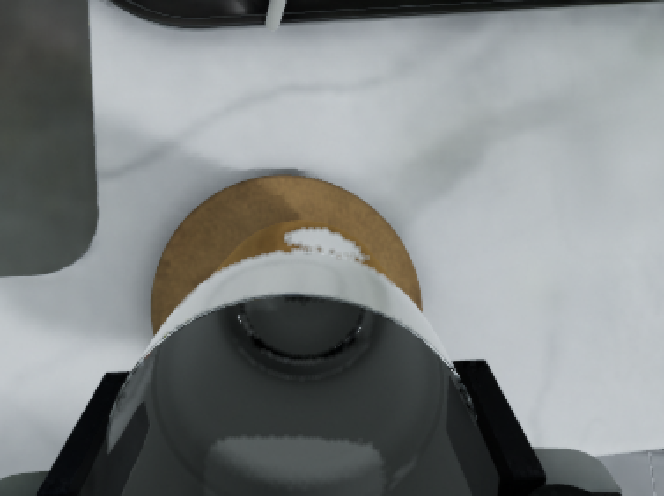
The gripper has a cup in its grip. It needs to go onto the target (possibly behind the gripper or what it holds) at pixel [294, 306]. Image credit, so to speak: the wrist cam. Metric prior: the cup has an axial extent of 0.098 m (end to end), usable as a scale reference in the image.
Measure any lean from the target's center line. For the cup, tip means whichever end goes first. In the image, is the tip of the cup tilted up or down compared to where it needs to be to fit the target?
up
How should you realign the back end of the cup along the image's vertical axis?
Tilt it up
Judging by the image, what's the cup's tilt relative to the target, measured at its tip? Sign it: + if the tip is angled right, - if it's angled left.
10°
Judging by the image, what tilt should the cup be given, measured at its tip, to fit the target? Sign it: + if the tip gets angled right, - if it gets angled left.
-10°
